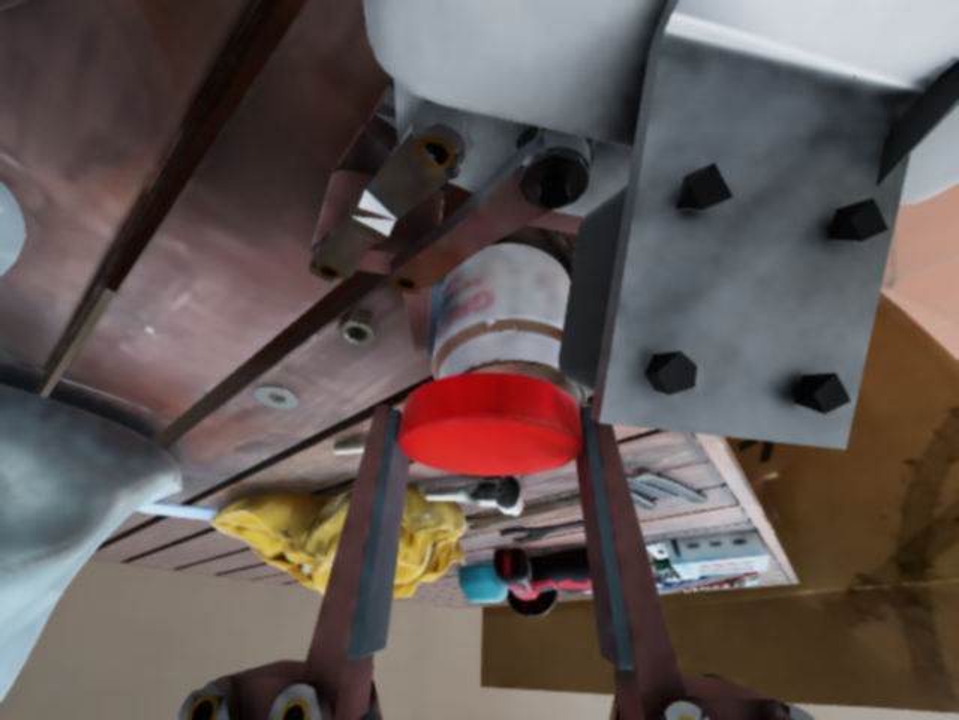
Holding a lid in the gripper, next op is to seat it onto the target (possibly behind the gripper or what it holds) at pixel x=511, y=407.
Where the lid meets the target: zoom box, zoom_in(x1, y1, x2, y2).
zoom_in(310, 180, 680, 550)
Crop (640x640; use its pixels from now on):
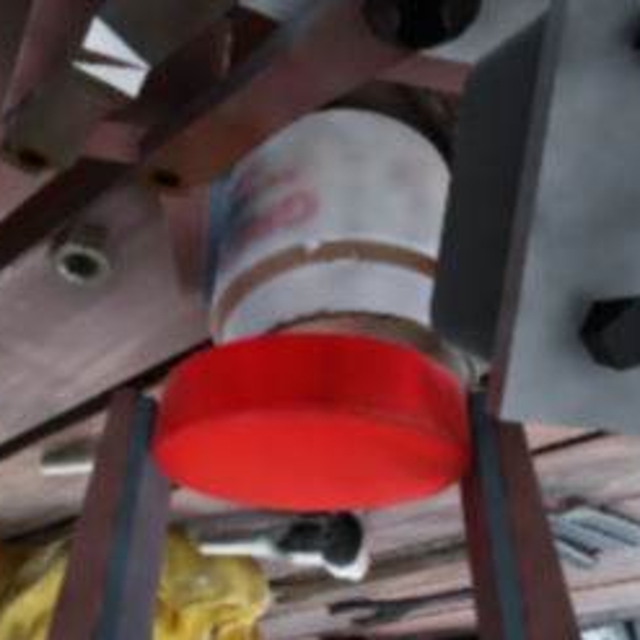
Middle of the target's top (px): [348, 393]
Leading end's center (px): [311, 405]
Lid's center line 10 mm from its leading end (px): [311, 457]
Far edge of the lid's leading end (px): [316, 455]
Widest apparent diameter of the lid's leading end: 303 px
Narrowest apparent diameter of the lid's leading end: 123 px
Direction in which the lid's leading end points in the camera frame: [0.02, -0.85, 0.53]
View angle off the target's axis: 58°
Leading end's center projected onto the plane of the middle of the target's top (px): [311, 381]
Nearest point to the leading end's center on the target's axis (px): [349, 417]

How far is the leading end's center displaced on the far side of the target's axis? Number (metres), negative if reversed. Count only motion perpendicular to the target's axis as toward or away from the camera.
-0.0047

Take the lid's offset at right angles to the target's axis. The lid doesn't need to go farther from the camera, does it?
Yes, it does.

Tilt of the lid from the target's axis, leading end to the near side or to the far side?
Near side

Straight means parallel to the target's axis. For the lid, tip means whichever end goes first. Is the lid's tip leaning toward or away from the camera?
It's leaning toward the camera.

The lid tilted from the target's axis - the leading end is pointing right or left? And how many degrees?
Right, 1°
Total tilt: 8°
